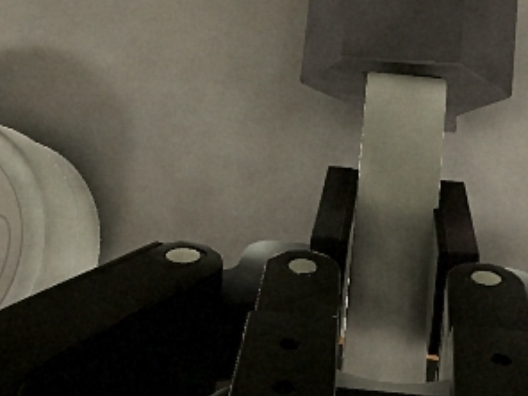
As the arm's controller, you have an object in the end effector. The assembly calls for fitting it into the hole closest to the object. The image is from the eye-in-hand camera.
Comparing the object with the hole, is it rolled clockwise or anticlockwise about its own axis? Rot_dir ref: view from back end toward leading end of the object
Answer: Clockwise
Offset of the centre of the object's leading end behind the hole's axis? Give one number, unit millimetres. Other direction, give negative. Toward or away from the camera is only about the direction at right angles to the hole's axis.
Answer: -13.1
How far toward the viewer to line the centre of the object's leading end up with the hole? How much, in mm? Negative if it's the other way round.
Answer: -13.1
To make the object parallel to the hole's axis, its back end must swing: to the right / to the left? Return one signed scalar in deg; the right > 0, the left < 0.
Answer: 0
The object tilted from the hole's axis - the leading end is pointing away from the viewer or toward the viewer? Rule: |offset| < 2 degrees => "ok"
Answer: ok
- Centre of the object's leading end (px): (404, 85)
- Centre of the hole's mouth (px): (404, 90)
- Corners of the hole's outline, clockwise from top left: (361, 70), (441, 76), (441, 108), (371, 103)
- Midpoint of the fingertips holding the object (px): (394, 210)
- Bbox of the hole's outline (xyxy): [361, 70, 441, 108]
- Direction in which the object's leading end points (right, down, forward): [0.09, -0.98, 0.18]
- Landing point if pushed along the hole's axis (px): (405, 73)
